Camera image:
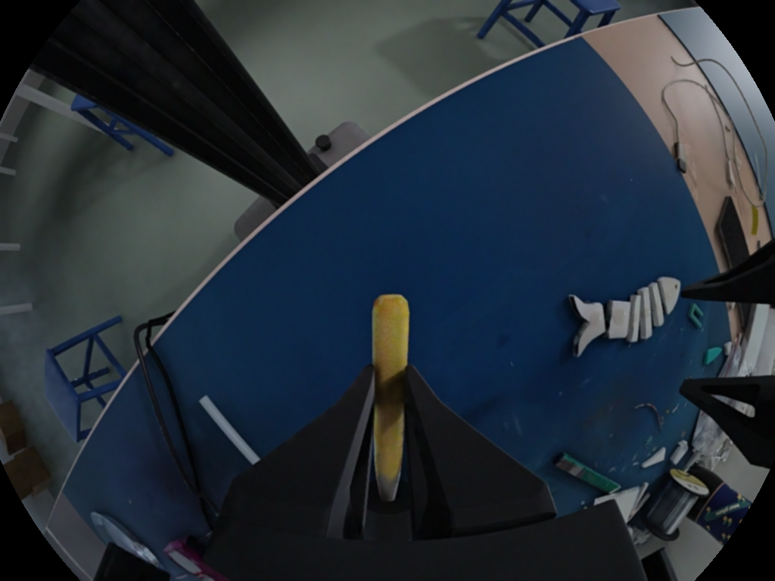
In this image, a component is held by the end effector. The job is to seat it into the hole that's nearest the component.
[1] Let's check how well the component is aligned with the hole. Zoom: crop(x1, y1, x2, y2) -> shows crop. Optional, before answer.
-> crop(350, 440, 450, 540)
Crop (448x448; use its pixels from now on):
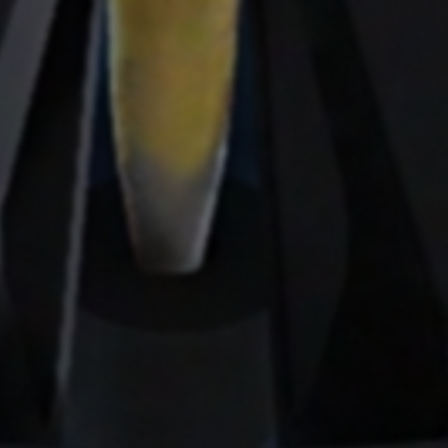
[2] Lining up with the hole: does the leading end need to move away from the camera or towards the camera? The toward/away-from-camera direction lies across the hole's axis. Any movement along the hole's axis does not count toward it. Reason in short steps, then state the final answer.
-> Leading end at (168, 261), hole at (173, 246)
Gap along the axis ≈ 1.6 mm
Pushed straight in, it lands at (168, 269)
Its miss has a component of 23.6 px towards the camera
Scale that way ≈ 5.1 px/mm
Offset = 23.6 / 5.1 = 4.6 mm
Final answer: away
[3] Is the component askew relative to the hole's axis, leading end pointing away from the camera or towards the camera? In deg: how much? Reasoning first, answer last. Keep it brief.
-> If it were straight, the component would be seen about 46° from end-on
It's seen about 33° from end-on
Its tail end leans 46 - 33 = 13° towards the camera, so its leading end points away from the camera
Final answer: away, 13°
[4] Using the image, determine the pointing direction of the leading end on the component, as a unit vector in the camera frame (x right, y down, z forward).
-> [-0.01, 0.96, 0.27]
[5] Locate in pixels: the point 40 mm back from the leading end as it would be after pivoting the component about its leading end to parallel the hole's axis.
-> (171, 12)
